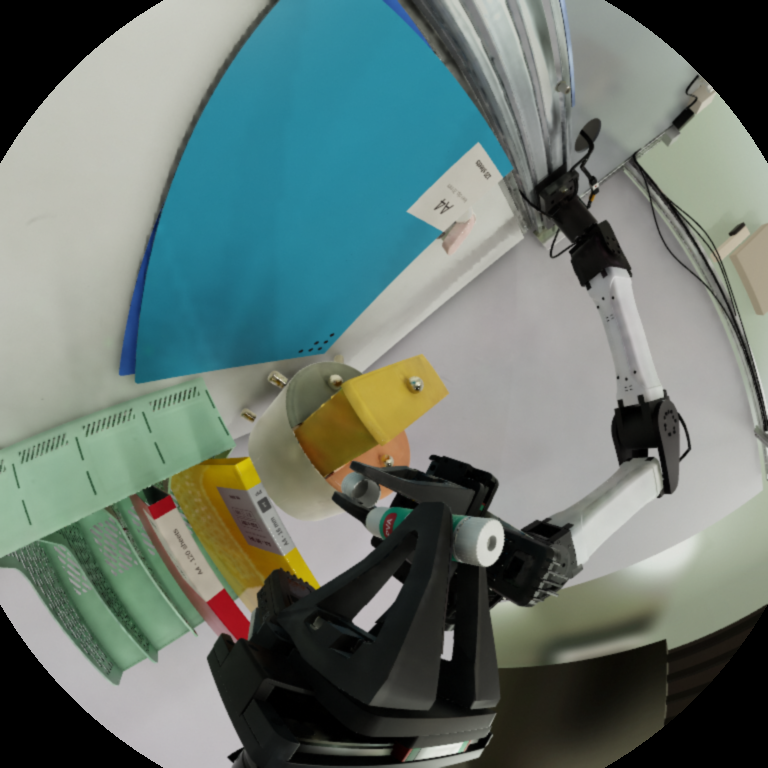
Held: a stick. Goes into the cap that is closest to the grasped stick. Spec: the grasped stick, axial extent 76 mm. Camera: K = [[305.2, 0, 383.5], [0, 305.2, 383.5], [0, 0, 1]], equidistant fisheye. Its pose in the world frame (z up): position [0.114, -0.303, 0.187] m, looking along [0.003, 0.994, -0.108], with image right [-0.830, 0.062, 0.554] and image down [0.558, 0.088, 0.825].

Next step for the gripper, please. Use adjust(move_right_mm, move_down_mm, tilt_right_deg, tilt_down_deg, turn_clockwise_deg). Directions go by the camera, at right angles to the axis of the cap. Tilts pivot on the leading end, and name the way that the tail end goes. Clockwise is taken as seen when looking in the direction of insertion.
adjust(1.3, -10.4, -11, 10, 0)
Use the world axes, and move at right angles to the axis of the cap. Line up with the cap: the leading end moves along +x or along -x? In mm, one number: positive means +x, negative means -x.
-6.8
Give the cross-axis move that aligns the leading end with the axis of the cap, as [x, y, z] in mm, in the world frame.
[-6.8, 0.3, -8.0]
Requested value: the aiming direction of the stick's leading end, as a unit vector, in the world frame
[0.61, 0.76, -0.23]
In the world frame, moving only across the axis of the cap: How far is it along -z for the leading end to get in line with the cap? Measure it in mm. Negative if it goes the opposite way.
8.0
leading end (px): (376, 520)
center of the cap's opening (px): (366, 494)
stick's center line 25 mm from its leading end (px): (405, 527)
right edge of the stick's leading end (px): (388, 518)
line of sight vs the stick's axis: 36 deg
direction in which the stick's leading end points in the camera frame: [-0.58, 0.22, 0.78]
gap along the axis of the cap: 18.5 mm
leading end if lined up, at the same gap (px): (379, 503)
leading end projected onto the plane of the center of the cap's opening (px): (364, 510)
